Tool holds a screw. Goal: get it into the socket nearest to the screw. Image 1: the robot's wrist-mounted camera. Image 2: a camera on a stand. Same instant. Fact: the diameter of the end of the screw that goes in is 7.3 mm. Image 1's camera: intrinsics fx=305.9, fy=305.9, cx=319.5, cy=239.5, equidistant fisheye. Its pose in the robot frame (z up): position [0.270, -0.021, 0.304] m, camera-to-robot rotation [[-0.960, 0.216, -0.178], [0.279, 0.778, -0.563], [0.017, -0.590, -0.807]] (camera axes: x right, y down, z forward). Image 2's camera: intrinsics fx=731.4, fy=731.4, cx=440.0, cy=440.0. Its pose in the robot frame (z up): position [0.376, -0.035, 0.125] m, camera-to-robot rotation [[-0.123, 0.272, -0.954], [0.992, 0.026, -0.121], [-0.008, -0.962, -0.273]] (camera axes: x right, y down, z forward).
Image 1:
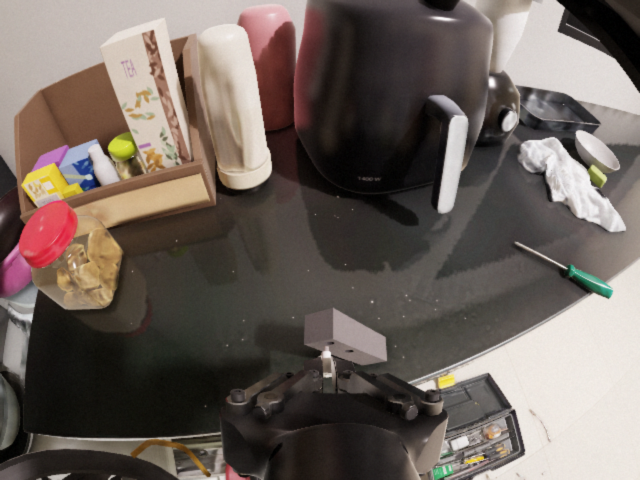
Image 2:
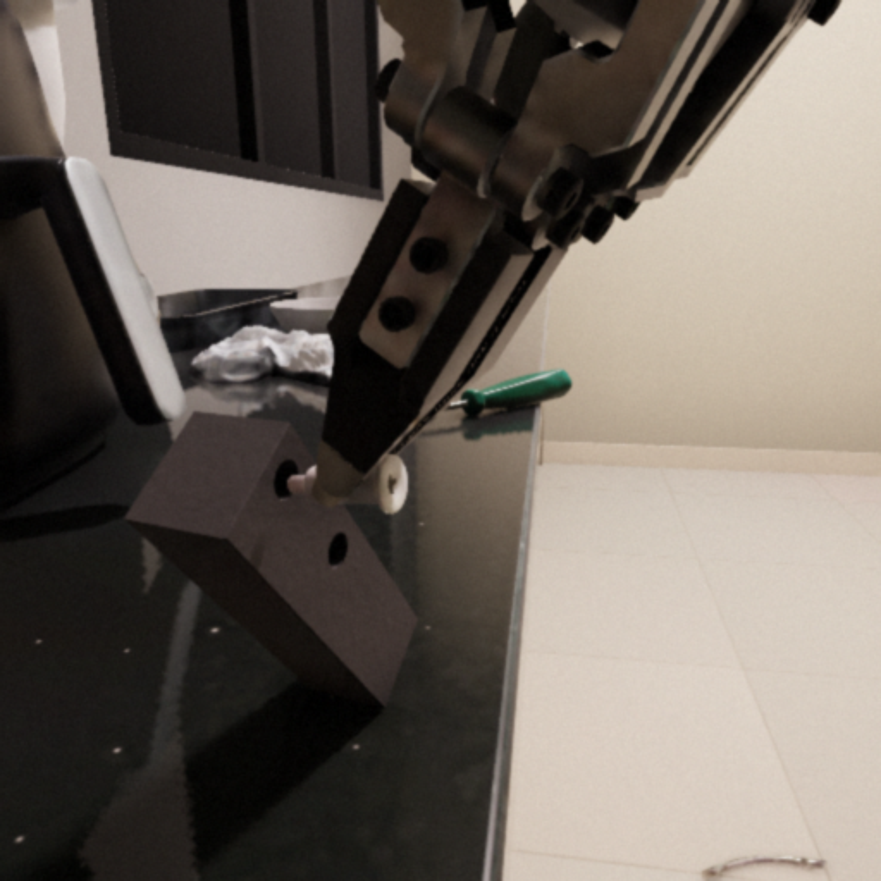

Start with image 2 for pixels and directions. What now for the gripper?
Tilt the screw's tail end 7° down in the image and 3° farther from the camera, pivoting on its leading end. Move the screw 0.8 mm up in the image and 2.0 mm farther from the camera. Then guide it straight in.
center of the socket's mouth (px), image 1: [329, 343]
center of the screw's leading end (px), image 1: [326, 346]
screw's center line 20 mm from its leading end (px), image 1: [326, 370]
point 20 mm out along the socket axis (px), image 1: [328, 368]
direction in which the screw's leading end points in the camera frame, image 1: [0.01, -0.72, 0.70]
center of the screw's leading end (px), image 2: [291, 484]
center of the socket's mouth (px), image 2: [286, 479]
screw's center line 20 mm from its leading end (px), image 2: [378, 484]
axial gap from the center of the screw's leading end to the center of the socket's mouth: 2.7 mm
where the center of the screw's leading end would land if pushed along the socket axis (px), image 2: [280, 482]
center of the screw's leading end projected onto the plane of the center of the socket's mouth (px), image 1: [326, 343]
